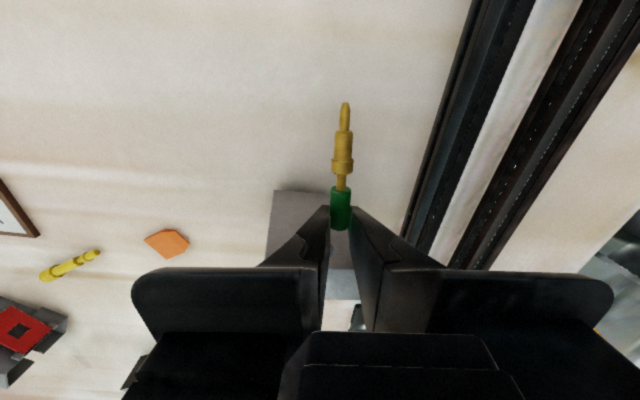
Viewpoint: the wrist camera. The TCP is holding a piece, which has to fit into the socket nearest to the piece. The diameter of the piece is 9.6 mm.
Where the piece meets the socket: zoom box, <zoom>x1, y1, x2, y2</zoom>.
<zoom>220, 110, 390, 280</zoom>
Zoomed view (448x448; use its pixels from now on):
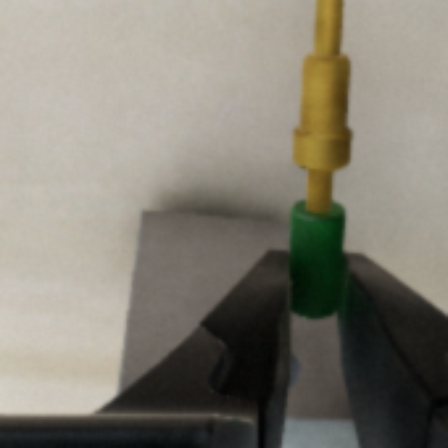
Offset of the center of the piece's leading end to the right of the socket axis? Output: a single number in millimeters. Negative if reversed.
5.4
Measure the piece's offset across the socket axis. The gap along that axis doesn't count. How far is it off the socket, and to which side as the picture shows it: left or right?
5.4 mm to the right
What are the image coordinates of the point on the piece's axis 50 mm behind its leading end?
[328, 23]
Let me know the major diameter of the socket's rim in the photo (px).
65 px
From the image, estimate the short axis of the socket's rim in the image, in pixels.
46 px
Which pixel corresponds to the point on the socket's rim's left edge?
[237, 356]
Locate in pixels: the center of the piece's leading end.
[312, 306]
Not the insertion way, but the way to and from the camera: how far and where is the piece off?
5.3 mm too close to the camera
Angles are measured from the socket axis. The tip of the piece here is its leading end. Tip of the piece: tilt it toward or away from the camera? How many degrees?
Away, 5°
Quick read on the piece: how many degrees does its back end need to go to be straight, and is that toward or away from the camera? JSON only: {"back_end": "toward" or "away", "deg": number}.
{"back_end": "toward", "deg": 5}
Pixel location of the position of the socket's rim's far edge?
[275, 344]
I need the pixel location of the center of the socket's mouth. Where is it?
[269, 365]
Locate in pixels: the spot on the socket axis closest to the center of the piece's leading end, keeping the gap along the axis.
[289, 282]
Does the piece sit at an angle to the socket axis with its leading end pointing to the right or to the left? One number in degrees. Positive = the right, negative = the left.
10
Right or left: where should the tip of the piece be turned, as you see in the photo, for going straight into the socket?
left
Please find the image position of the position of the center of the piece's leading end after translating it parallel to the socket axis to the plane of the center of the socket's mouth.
[289, 389]
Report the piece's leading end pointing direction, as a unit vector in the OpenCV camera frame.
[-0.01, 0.90, 0.44]
